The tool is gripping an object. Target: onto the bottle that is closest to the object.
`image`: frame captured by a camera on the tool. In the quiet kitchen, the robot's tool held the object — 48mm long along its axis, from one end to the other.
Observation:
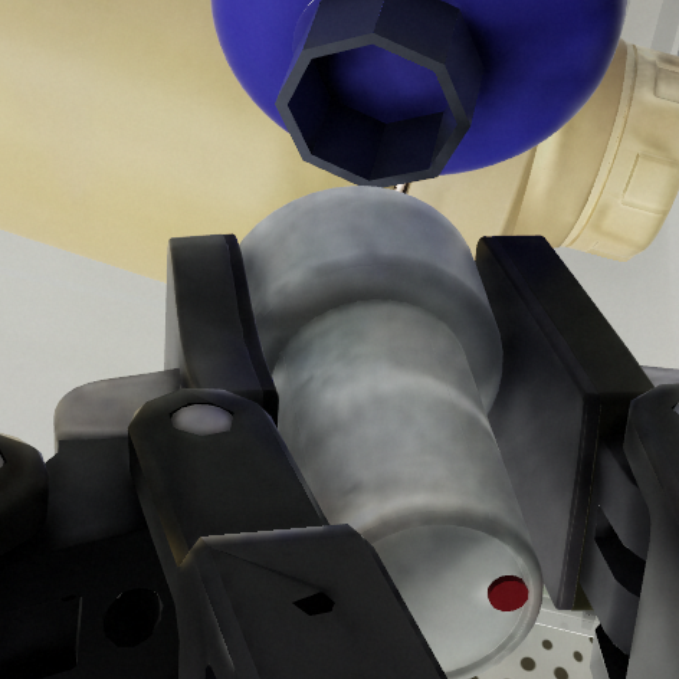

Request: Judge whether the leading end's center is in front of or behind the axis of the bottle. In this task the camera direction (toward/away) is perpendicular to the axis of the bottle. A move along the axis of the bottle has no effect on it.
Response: Behind

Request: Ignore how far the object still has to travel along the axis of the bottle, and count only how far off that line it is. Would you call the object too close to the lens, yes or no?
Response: No

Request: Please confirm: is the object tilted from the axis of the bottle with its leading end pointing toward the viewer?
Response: No

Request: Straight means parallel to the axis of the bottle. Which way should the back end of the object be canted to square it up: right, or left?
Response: It should be canted left.

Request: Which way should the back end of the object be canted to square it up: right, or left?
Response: It should be canted left.
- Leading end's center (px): [346, 301]
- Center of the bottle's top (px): [371, 114]
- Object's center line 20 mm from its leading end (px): [382, 407]
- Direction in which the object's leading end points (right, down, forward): [-0.02, -0.45, 0.89]
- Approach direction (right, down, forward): [0.32, -0.62, 0.72]
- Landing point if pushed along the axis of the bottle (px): [388, 152]
